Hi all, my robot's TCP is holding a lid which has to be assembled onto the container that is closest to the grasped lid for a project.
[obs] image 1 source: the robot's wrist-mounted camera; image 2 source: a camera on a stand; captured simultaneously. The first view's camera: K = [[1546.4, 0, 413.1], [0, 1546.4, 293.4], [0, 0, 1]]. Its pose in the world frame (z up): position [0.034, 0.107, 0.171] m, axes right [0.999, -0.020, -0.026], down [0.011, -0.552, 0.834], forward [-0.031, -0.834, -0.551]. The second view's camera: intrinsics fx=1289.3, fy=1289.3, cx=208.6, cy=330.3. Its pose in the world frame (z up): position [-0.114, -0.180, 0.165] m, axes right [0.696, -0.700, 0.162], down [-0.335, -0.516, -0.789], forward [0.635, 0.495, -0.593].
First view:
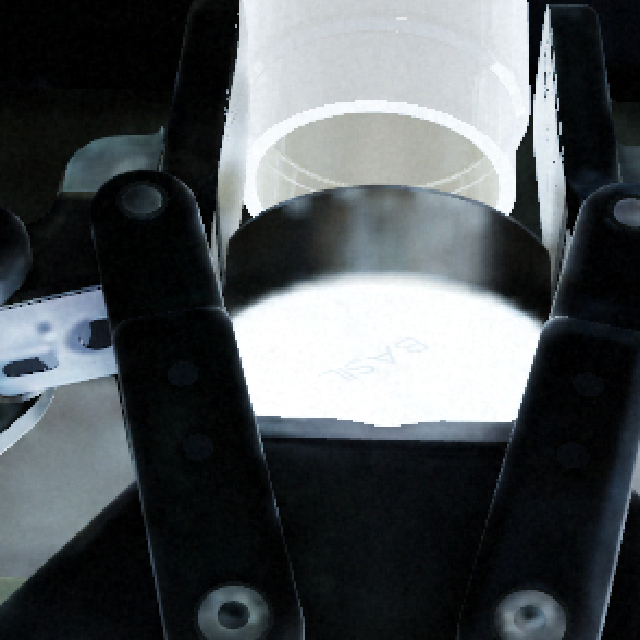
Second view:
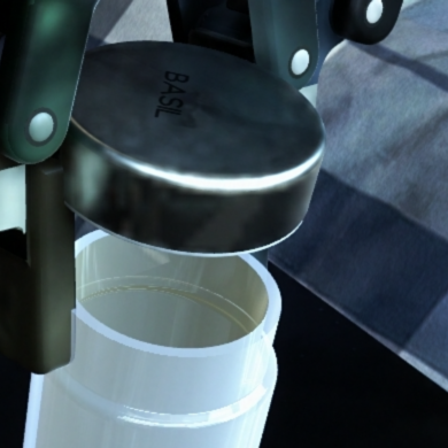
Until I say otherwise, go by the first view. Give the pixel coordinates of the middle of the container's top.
[377, 191]

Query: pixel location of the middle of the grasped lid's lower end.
[387, 280]

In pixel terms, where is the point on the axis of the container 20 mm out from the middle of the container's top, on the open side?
[371, 312]

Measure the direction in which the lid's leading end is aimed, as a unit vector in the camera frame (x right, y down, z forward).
[0.02, -0.86, 0.52]

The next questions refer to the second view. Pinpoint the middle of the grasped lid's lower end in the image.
[176, 177]

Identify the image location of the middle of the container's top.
[170, 284]

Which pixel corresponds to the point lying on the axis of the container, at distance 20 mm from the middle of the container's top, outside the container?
[188, 182]

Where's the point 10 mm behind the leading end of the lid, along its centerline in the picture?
[187, 124]

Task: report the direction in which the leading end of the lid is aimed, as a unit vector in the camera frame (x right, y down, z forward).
[-0.20, 0.77, 0.61]

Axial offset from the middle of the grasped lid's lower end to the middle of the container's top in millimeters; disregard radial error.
17.9 mm

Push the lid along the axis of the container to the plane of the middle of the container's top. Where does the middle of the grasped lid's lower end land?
[161, 267]

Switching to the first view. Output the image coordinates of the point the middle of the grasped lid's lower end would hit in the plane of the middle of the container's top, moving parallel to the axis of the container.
[391, 171]

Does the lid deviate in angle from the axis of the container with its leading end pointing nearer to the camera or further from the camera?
nearer

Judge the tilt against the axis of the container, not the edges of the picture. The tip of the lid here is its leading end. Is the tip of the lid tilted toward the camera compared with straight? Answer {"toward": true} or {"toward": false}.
{"toward": true}

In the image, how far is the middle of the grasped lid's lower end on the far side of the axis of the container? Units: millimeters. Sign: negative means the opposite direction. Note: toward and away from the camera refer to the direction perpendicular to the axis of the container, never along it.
-4.6
